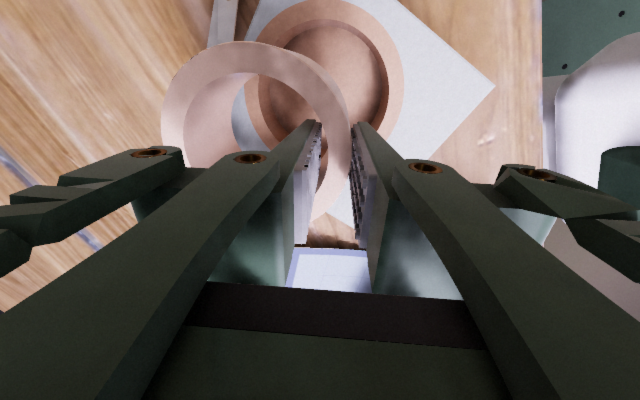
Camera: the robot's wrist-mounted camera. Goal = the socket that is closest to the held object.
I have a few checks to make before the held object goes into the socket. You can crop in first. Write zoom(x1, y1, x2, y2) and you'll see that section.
zoom(160, 0, 450, 290)
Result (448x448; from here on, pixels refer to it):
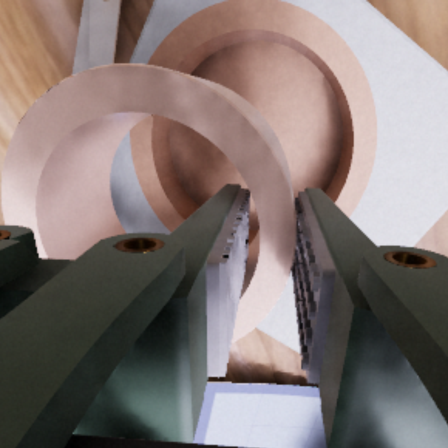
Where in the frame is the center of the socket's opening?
(250, 152)
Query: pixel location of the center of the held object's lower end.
(187, 197)
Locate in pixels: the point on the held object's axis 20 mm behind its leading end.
(174, 210)
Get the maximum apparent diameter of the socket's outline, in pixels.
219
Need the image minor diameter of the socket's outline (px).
201
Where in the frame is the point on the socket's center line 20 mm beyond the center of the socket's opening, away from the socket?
(247, 159)
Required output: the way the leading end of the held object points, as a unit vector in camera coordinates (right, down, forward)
[0.08, -0.48, 0.88]
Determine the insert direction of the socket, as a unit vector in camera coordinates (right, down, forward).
[0.07, -0.48, 0.88]
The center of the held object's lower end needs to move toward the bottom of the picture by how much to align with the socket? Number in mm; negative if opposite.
-13.8
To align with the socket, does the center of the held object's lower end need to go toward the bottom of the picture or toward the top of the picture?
up
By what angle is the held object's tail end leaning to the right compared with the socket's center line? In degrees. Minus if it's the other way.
-0.1
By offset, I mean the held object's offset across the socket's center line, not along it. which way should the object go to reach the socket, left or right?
right
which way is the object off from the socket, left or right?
left
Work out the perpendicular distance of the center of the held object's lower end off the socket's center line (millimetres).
26.7
